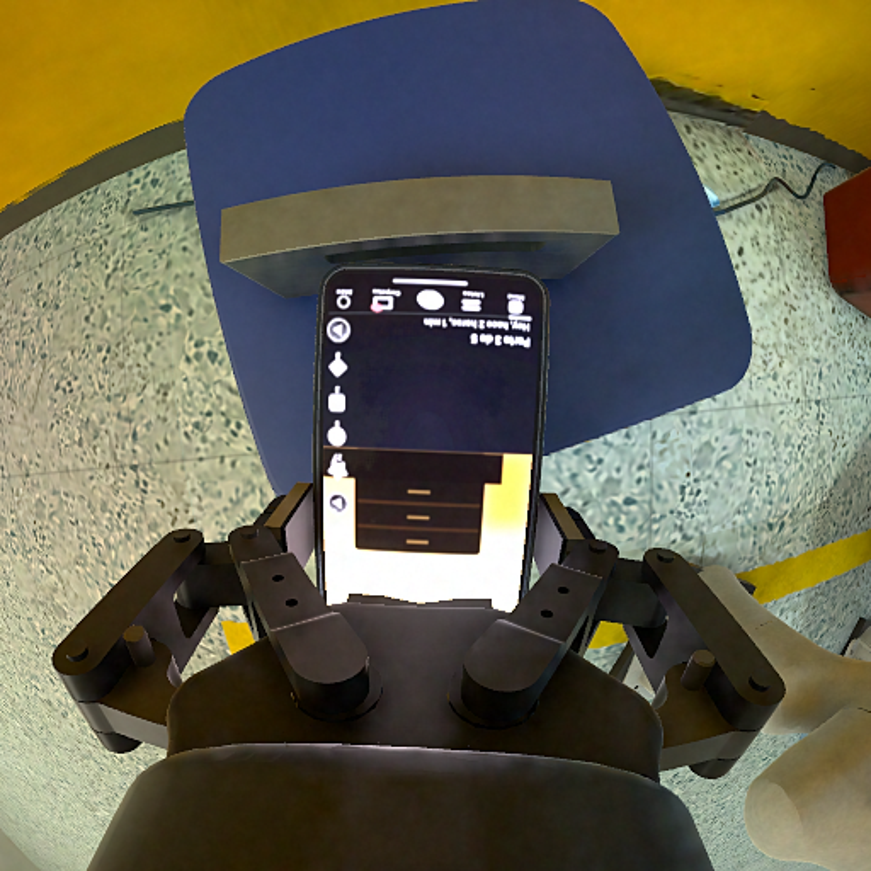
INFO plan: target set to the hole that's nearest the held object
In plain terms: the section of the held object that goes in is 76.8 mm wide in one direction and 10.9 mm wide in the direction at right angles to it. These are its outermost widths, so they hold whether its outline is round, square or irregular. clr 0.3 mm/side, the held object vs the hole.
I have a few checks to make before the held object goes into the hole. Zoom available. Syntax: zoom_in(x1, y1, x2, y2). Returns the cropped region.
zoom_in(200, 210, 720, 730)
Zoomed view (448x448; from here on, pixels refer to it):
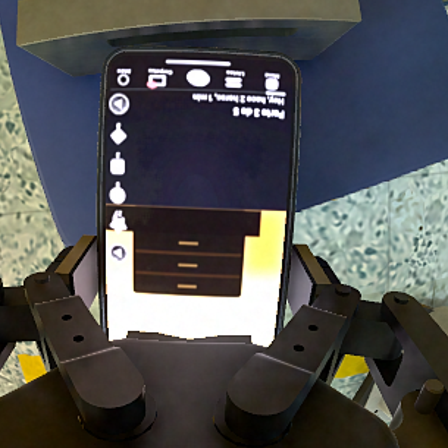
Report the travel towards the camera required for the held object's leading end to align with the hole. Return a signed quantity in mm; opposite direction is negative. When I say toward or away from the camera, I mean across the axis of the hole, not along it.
-5.6
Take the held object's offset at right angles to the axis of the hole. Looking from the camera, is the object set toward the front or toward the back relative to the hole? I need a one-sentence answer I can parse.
It is set toward the front.
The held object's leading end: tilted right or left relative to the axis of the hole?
Right
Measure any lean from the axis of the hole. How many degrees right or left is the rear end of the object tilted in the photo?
7° left.
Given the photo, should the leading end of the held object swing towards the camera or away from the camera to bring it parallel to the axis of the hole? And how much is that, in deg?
0°
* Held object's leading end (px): [202, 48]
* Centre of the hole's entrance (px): [202, 34]
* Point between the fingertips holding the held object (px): [193, 259]
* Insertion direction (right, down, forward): [-0.07, -0.99, -0.12]
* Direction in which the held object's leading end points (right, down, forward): [0.04, -0.99, -0.12]
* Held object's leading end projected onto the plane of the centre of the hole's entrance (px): [201, 30]
